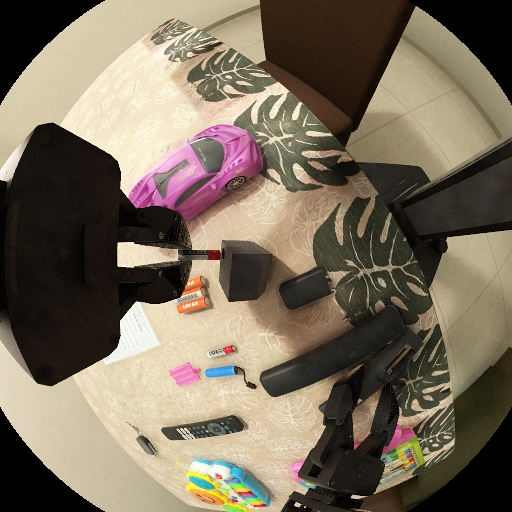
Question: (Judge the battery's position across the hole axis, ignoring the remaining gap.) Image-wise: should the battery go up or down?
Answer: Up
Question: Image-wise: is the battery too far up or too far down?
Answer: Too far down
